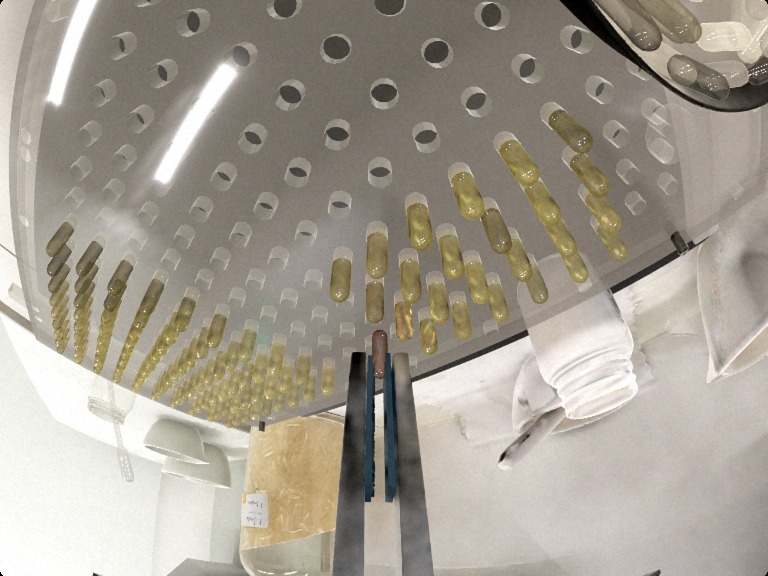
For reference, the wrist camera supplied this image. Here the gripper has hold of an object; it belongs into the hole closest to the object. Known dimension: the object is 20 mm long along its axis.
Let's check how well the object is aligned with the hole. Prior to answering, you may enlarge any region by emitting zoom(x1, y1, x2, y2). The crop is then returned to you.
zoom(330, 280, 430, 380)
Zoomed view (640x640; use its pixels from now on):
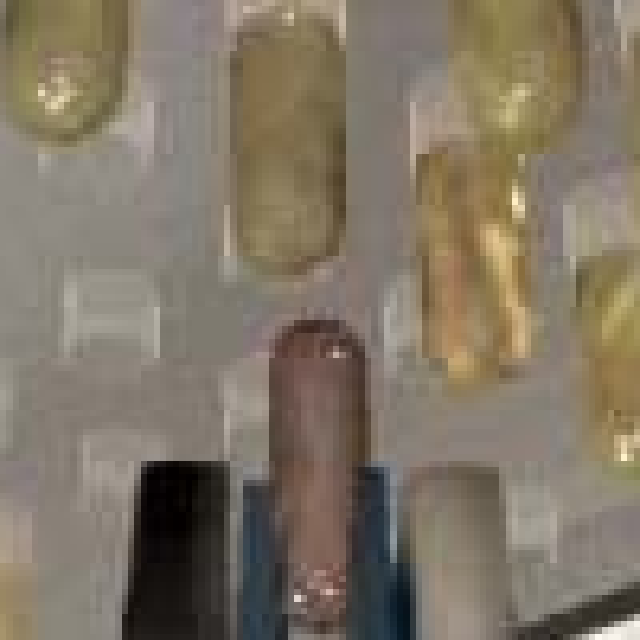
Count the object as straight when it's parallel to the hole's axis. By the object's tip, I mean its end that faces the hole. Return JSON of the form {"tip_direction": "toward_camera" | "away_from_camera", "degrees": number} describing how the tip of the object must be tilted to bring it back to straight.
{"tip_direction": "away_from_camera", "degrees": 21.4}
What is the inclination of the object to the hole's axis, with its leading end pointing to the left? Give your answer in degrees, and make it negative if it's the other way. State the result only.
-0.4
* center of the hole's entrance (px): (276, 271)
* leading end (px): (318, 317)
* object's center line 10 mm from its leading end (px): (319, 478)
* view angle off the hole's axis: 56.1°
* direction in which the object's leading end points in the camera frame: [-0.01, -0.95, 0.32]
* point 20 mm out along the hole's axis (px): (277, 559)
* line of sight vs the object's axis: 78.7°
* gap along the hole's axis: 3.5 mm
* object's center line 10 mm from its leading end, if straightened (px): (320, 459)
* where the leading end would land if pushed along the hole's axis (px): (317, 270)
